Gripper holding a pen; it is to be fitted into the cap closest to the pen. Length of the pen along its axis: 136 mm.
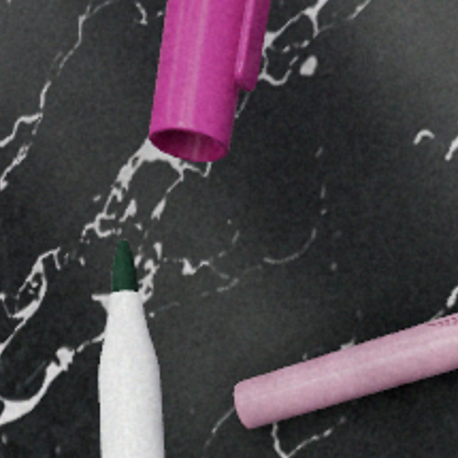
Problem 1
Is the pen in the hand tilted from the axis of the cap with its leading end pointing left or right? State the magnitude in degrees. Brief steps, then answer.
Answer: Leading end at (122, 239)
20 mm back along its center line: (130, 398)
If it were straight, that would be at (99, 396)
The difference has a component of 31.3 px right
At about 7.65 px/mm, that's 31.3 / 7.65 = 4.1 mm
Its tail end leans asin(4.1 / 20) = 12° that way, so its leading end points left
Answer: Left, 12 degrees
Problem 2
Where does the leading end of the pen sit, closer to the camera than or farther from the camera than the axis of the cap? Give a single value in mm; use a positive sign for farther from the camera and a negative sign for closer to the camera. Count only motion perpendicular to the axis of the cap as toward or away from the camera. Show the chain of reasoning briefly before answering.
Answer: Leading end at (122, 239), cap at (188, 145)
Gap along the axis ≈ 14.9 mm
Pushed straight in, it lands at (140, 119)
Its miss has a component of 16.0 px closer to the camera
Scale that way ≈ 3.0 px/mm
Offset = 16.0 / 3.0 = 5.3 mm
Answer: -5.3
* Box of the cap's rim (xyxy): [154, 130, 222, 159]
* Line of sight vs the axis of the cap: 70 degrees
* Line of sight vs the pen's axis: 74 degrees
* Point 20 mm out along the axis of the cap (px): (164, 299)
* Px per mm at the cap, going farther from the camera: 2.9
